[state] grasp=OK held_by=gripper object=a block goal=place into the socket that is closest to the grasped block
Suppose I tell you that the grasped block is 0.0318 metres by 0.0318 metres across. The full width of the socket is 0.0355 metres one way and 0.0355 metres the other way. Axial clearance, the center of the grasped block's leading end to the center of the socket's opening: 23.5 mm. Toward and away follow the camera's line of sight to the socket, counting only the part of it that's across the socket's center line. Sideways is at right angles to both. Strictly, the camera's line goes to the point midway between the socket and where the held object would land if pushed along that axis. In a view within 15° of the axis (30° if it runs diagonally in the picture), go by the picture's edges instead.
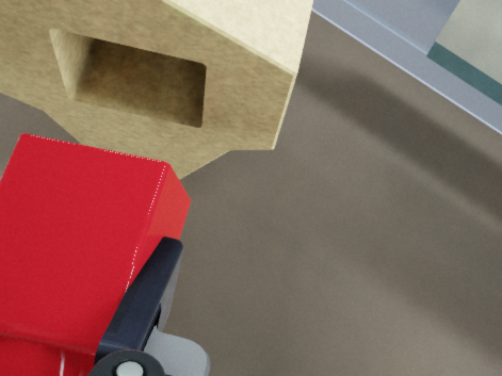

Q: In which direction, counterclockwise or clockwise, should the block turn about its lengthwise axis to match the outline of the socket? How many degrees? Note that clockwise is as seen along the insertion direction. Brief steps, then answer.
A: Across its leading end, its midline runs from (45, 155) to (182, 183)
Matched to the socket, that would run from (42, 152) to (183, 185)
So it's rolled about 8° counterclockwise
Final answer: Clockwise, 8°
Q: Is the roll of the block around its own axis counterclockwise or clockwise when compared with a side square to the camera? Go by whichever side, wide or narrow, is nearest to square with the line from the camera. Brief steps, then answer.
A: Across its leading end, its midline runs from (45, 155) to (182, 183)
Square to the camera, that would run from (41, 149) to (182, 188)
So it's rolled about 19° counterclockwise
Final answer: Counterclockwise
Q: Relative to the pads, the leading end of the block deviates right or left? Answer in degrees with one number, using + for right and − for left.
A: +1
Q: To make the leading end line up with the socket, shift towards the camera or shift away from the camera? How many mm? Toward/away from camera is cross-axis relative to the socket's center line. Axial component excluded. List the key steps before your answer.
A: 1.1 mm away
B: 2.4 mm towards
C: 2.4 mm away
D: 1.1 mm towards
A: Leading end at (113, 169), socket at (132, 83)
Gap along the axis ≈ 23.5 mm
Pushed straight in, it lands at (144, 82)
Its miss has a component of 4.3 px towards the camera
Scale that way ≈ 1.81 px/mm
Offset = 4.3 / 1.81 = 2.4 mm
Final answer: C
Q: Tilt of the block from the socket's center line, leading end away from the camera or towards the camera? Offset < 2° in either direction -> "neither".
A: Towards
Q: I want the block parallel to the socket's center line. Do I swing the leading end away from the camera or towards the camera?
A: Away
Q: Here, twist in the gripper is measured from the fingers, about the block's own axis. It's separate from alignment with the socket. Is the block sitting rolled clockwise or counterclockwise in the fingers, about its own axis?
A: Counterclockwise
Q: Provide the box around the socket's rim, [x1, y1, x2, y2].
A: [47, 27, 206, 128]
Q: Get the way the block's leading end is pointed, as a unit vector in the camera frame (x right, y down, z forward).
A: [0.17, -0.88, 0.44]
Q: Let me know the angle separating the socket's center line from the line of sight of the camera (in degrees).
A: 64°
